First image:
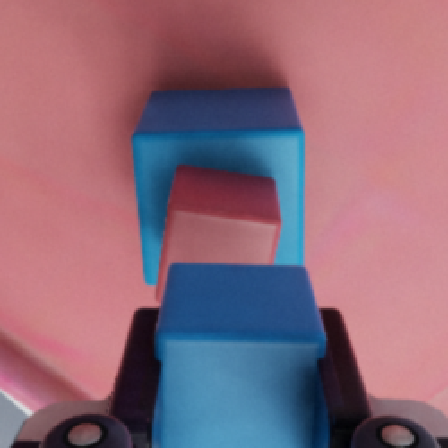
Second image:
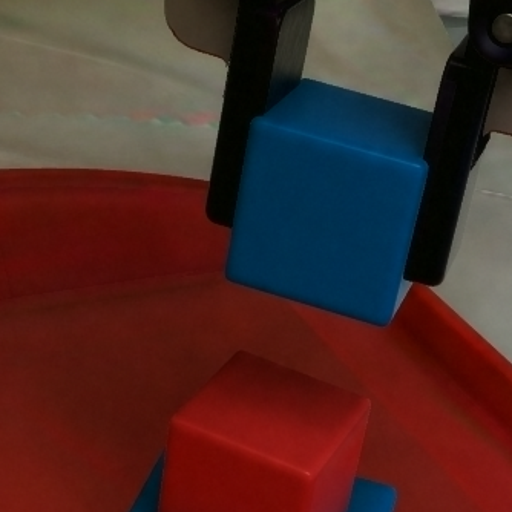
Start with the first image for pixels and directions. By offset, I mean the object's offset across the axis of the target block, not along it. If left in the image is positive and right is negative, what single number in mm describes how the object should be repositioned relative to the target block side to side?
+5 mm
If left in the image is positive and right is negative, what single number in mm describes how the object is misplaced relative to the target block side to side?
-5 mm
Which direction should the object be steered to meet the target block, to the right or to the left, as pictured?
It should be steered to the left.
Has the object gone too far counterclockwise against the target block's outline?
Yes
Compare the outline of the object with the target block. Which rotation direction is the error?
Counterclockwise
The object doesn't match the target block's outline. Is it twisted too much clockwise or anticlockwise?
anticlockwise
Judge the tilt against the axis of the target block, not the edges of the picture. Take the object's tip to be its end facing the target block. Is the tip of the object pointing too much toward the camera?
No
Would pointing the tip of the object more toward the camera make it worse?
No
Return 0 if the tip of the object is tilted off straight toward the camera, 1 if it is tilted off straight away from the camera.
1
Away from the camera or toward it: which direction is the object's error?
Toward the camera.
